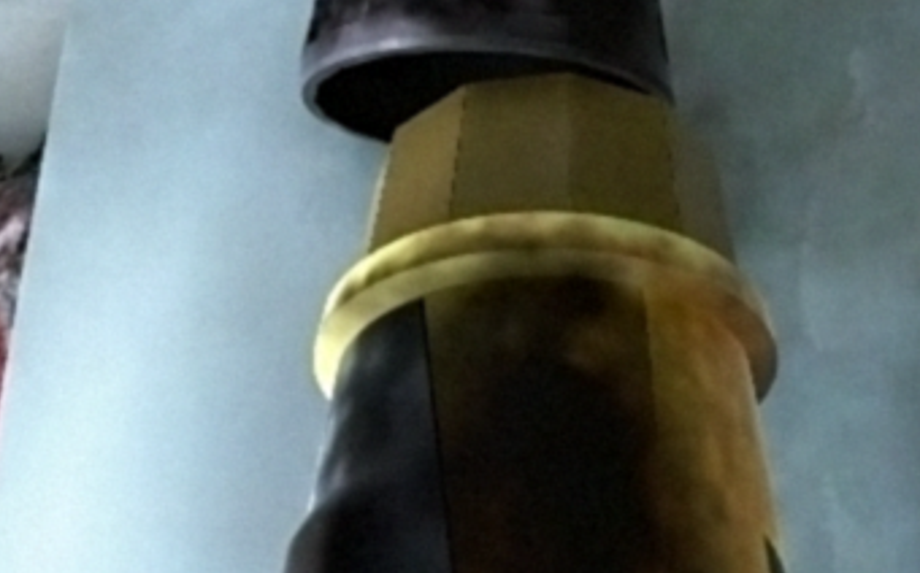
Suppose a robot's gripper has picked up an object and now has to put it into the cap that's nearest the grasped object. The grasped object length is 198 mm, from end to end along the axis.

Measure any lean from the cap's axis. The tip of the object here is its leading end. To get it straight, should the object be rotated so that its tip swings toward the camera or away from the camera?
Toward the camera

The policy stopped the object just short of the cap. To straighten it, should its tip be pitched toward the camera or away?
Its tip should be pitched toward the camera.

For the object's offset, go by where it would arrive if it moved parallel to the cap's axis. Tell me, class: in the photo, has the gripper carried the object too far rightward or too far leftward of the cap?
It has carried it too far rightward.

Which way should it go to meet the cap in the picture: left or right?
Left

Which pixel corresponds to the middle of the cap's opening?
(489, 114)

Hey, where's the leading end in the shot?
(547, 198)

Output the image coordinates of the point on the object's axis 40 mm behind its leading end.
(545, 525)

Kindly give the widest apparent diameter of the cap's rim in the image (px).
343 px

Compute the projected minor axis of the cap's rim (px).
103 px

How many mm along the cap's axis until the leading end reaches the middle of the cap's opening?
12 mm

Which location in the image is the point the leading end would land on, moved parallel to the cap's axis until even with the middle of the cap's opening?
(549, 116)

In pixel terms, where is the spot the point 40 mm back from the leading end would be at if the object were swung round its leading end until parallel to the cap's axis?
(540, 536)
